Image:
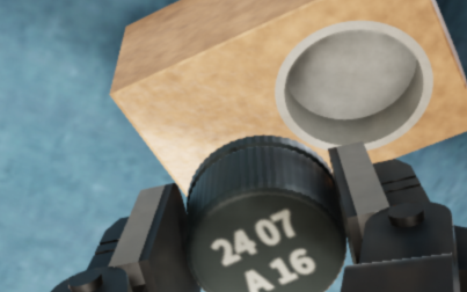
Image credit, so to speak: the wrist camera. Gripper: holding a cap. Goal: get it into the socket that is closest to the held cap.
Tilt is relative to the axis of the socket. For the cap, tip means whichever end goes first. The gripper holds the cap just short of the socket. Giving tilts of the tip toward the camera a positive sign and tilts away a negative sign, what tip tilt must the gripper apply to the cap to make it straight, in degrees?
+9°
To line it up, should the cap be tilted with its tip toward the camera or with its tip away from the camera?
Tilt it 9° with its tip toward the camera.
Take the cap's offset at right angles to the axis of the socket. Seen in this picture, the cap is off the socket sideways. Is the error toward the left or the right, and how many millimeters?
Toward the left, 21.8 mm
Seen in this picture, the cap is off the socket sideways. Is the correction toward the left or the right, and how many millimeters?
Toward the right, 21.8 mm
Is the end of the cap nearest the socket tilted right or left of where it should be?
left
